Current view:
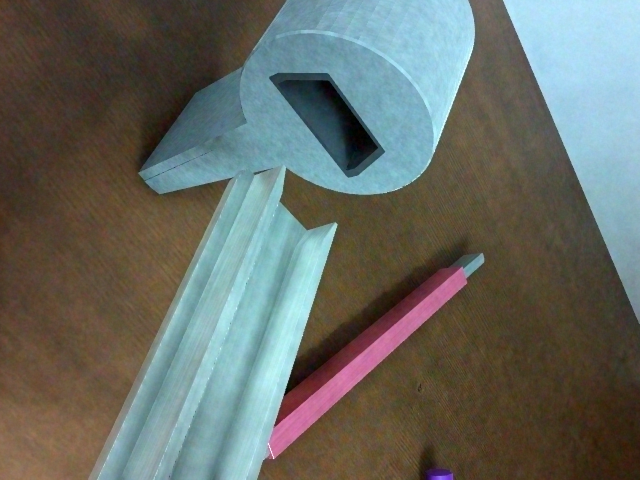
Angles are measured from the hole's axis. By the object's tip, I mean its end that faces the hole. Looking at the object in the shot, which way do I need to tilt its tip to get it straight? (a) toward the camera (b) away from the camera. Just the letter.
a

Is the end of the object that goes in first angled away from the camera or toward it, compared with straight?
away

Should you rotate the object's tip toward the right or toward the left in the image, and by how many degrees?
Toward the right, 5°
